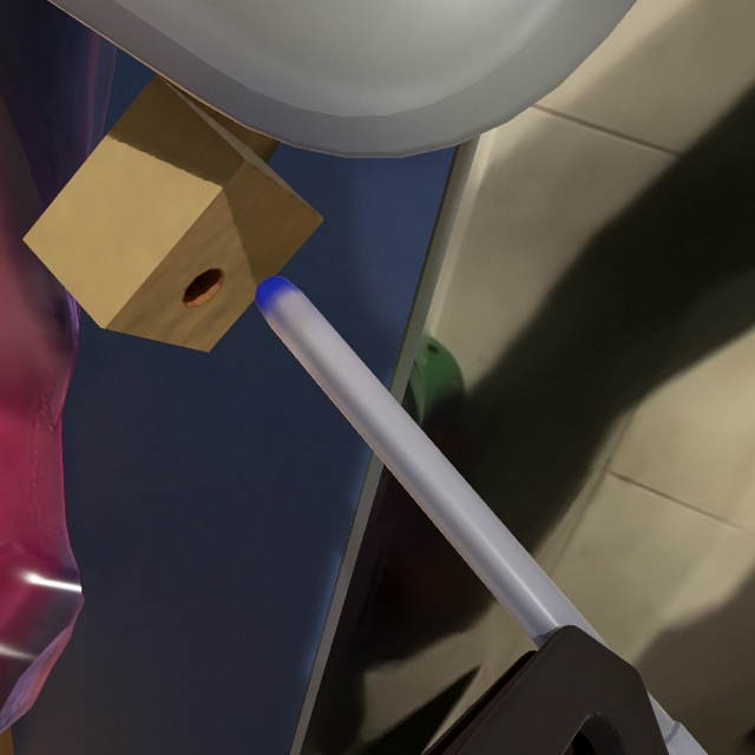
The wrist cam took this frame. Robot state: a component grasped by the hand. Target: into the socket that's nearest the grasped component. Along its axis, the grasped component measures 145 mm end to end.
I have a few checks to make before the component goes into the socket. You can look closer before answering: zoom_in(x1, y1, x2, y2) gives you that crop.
zoom_in(180, 210, 430, 460)
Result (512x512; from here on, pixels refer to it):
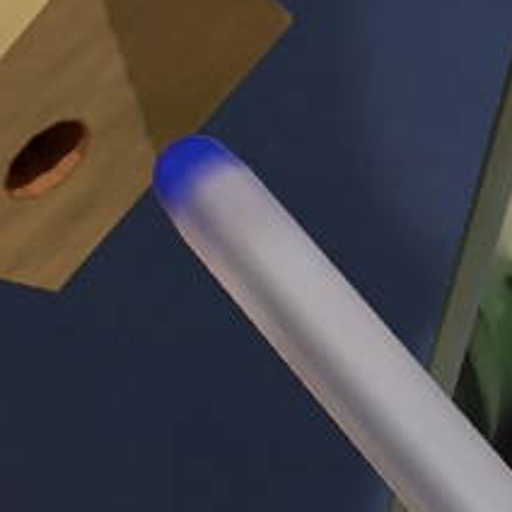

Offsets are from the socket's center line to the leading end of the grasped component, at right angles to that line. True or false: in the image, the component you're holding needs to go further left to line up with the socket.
True

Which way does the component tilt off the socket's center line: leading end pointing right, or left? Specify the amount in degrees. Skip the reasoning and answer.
Right, 4 degrees

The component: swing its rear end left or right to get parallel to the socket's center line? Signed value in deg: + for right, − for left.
4
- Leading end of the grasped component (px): [176, 156]
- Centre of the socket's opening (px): [47, 159]
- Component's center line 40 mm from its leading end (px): [448, 476]
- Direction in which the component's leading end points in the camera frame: [-0.63, -0.73, 0.27]
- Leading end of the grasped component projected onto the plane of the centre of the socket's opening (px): [116, 95]
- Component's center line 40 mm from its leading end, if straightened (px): [471, 454]
